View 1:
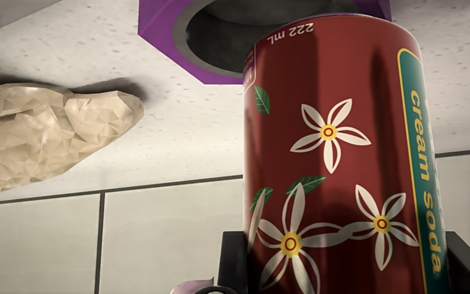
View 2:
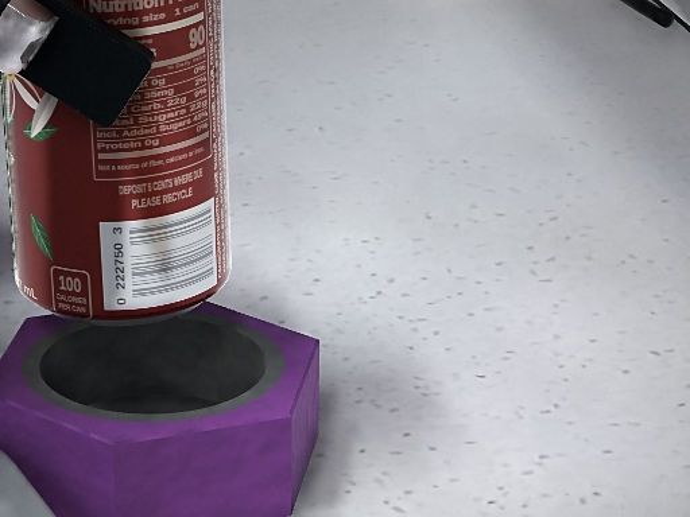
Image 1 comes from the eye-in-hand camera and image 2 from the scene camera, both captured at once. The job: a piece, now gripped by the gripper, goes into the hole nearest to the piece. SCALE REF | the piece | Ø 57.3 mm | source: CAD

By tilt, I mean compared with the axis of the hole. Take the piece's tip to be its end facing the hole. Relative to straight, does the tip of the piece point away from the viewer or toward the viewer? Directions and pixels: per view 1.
away

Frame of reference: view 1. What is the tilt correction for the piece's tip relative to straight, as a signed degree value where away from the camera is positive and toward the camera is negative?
-2°

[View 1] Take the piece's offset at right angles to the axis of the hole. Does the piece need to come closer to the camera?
No.

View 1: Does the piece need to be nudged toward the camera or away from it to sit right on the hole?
Away from it

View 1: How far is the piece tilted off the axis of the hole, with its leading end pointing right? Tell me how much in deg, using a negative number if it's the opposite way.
1

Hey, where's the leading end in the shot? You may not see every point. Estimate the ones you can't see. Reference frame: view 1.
[328, 51]

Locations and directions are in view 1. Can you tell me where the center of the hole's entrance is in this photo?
[267, 37]

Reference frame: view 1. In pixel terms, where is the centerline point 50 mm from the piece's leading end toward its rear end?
[338, 197]

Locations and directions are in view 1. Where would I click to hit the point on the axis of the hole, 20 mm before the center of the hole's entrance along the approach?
[269, 88]

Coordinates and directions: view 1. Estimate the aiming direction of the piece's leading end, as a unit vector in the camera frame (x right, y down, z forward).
[0.00, -0.94, 0.35]

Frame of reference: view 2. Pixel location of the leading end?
[124, 290]

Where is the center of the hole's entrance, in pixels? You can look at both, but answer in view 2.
[153, 363]

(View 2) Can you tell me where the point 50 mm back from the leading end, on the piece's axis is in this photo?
[114, 114]

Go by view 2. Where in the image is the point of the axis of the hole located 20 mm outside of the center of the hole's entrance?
[152, 293]

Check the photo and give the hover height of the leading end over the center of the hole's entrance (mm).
11.9 mm

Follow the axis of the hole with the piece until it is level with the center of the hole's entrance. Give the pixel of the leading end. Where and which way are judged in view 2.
[125, 331]

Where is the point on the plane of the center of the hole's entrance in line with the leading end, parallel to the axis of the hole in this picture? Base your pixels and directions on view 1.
[325, 20]

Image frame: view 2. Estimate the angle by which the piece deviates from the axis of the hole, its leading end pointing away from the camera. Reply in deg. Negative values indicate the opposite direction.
1
